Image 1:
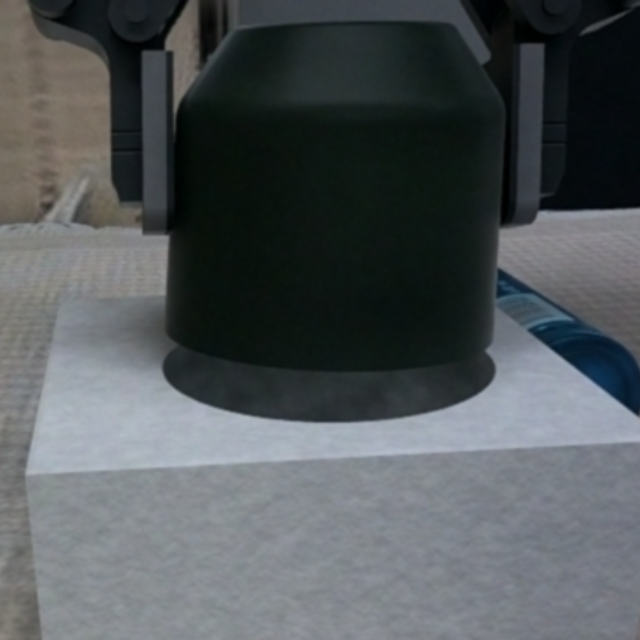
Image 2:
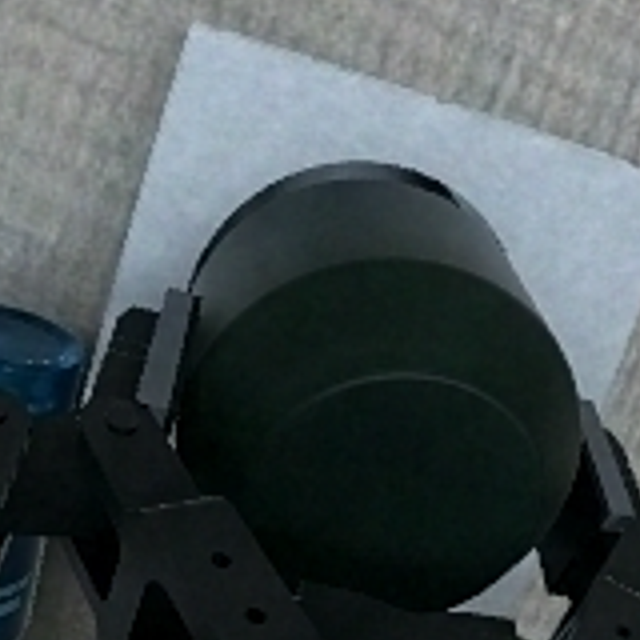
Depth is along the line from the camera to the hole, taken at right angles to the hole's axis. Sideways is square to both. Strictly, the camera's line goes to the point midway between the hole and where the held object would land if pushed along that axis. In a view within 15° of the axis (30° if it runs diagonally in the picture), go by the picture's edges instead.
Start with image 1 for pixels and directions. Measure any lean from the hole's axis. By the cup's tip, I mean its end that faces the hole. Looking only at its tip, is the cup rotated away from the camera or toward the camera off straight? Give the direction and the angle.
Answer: Toward the camera, 3°
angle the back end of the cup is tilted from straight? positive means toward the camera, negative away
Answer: -3°
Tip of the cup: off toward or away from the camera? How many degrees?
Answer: Toward, 3°
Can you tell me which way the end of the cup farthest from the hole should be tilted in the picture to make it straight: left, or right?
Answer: Left
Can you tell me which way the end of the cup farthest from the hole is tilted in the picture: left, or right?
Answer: Right
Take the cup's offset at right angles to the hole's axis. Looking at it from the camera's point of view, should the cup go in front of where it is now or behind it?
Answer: front
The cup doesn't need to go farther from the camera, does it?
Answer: No, it doesn't.
